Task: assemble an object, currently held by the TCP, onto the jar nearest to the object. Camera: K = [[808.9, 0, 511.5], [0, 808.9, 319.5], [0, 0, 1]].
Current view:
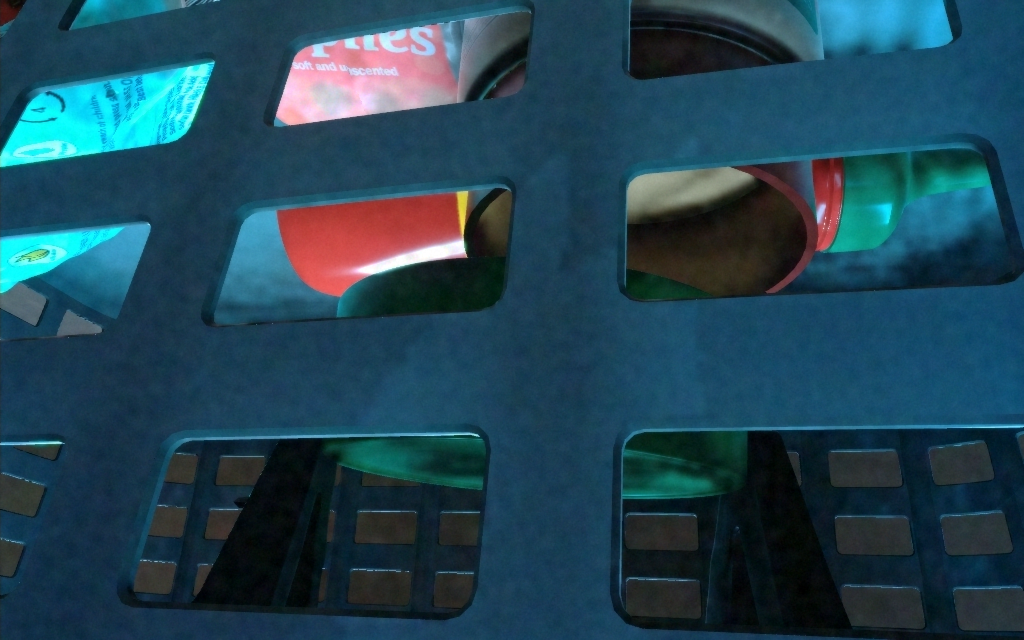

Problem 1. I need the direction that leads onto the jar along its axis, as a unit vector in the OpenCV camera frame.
[0.07, -0.91, 0.42]

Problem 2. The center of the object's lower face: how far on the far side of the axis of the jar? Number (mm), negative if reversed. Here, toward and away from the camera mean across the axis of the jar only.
2.9

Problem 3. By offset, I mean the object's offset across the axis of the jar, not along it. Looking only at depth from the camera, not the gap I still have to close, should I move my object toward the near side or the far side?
Toward the near side.

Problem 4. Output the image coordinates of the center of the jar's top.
[635, 253]

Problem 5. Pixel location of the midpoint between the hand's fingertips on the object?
[534, 420]

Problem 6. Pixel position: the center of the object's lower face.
[540, 331]

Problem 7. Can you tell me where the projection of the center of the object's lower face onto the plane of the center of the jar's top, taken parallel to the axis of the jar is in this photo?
[544, 259]

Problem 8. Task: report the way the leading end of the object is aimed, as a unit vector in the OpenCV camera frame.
[0.08, -0.95, 0.30]

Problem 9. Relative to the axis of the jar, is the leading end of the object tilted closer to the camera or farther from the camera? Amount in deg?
7° closer

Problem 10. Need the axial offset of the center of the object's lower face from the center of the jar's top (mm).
13.9

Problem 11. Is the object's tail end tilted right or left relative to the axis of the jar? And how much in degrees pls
1° left

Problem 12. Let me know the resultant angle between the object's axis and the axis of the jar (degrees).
7
